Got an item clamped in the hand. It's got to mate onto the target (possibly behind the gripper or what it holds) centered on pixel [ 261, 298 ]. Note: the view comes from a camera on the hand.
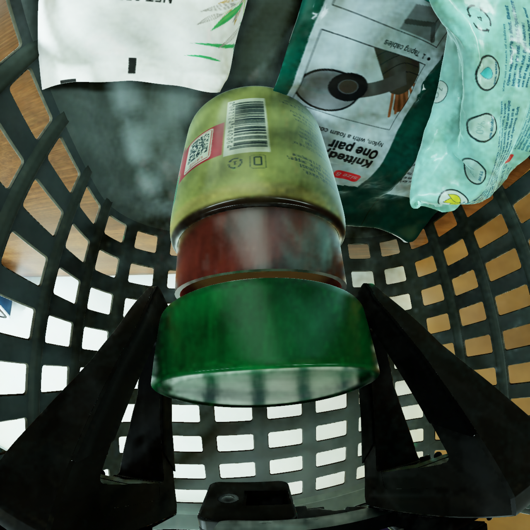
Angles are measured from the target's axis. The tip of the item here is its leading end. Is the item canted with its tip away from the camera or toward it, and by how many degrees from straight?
Tip away from the camera, 17°
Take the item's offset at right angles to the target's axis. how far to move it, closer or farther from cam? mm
farther, 2.4 mm
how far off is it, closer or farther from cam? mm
closer, 2.4 mm
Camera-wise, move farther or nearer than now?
Farther
